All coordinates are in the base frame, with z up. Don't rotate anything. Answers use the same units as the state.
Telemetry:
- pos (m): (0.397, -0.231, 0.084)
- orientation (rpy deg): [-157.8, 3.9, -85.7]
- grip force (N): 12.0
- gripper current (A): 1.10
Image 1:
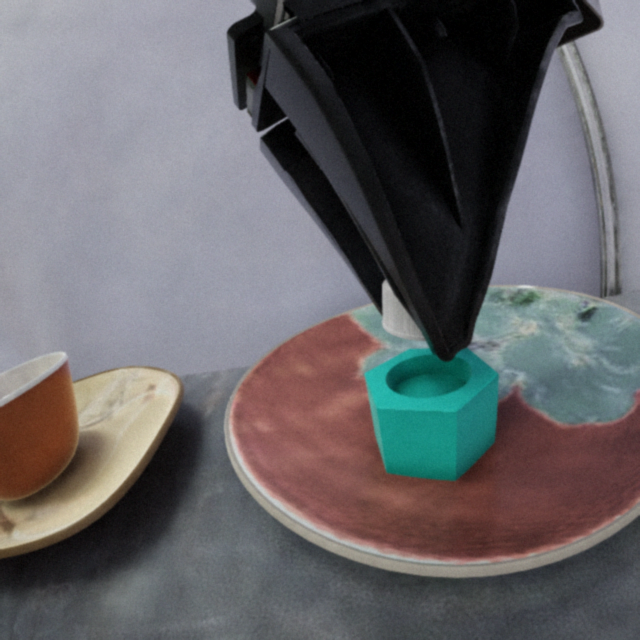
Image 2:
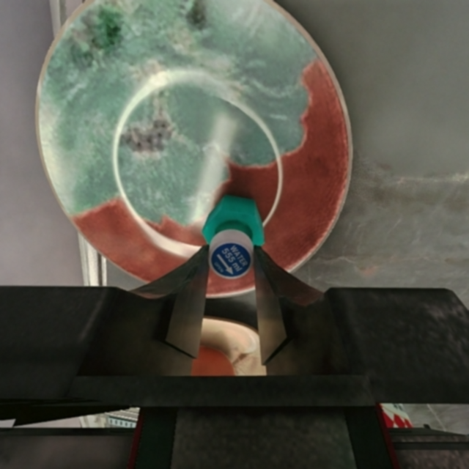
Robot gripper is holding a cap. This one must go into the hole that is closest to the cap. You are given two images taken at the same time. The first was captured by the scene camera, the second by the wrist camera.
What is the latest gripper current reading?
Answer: 1.10 A
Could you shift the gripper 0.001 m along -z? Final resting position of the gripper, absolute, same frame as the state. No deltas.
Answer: (0.397, -0.231, 0.083)
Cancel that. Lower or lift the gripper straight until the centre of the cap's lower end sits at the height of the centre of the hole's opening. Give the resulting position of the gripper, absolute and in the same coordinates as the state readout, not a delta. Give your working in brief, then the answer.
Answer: Now at (0.397, -0.231, 0.084)
Move by (0.000, 0.000, -0.018)
x: 0.397 + 0.000 = 0.397
y: -0.231 + 0.000 = -0.231
z: 0.084 - 0.018 = 0.066
=> (0.397, -0.231, 0.066)
